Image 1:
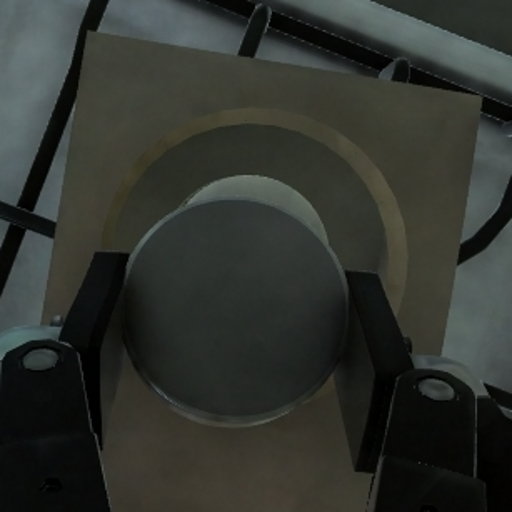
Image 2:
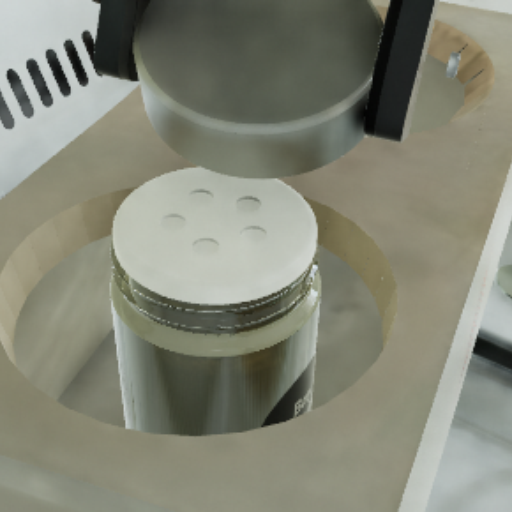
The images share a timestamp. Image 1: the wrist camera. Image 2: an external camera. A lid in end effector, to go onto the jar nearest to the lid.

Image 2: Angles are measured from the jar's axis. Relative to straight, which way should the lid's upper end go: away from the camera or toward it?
Its upper end should go away from the camera.
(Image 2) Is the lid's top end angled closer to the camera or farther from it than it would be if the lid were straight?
It's angled closer to the camera.
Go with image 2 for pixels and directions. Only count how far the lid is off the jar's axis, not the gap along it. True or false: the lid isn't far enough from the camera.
False
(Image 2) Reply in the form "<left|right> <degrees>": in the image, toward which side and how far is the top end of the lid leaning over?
left 4
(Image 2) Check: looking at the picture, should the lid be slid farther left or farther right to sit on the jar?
Farther left
